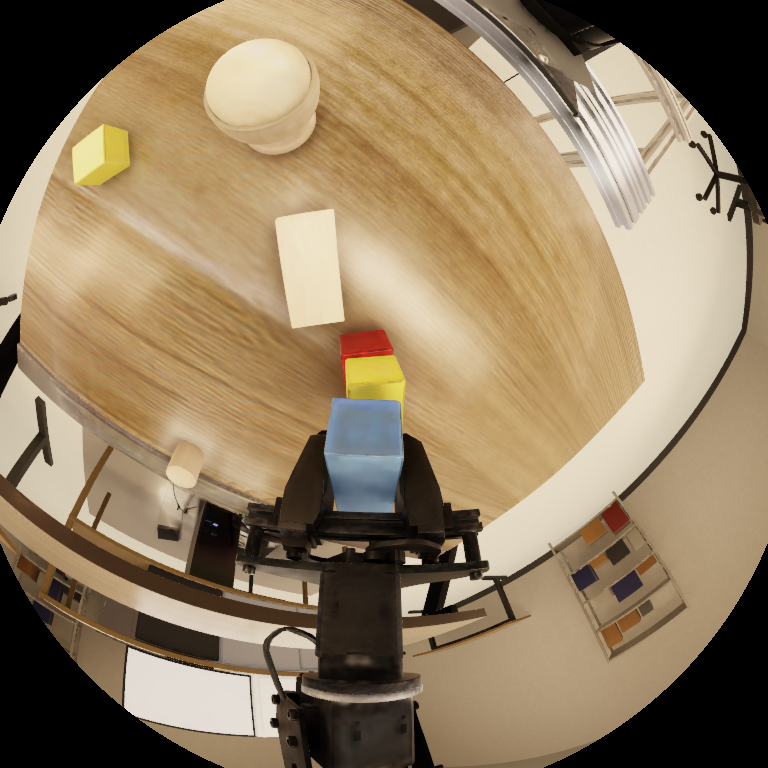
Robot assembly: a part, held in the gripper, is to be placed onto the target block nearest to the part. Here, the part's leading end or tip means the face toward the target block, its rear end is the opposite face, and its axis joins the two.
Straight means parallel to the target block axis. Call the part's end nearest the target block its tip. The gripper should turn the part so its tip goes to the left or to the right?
So the tip goes to the left.

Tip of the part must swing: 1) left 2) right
1

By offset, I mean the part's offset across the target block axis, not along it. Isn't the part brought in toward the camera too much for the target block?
Yes

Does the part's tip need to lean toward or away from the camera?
It needs to lean away from the camera.

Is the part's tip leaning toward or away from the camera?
It's leaning toward the camera.

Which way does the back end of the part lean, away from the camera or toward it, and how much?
Away from the camera, 10 degrees.

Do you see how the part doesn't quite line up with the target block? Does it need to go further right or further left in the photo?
It needs to go further right.

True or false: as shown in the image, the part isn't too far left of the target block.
False

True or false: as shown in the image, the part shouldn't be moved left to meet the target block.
True
